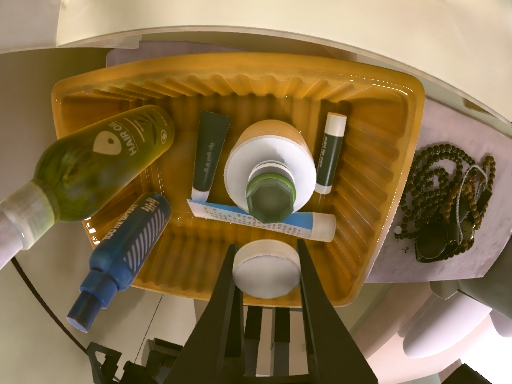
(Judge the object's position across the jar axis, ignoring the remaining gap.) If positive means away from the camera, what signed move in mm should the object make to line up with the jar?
-16.5 mm
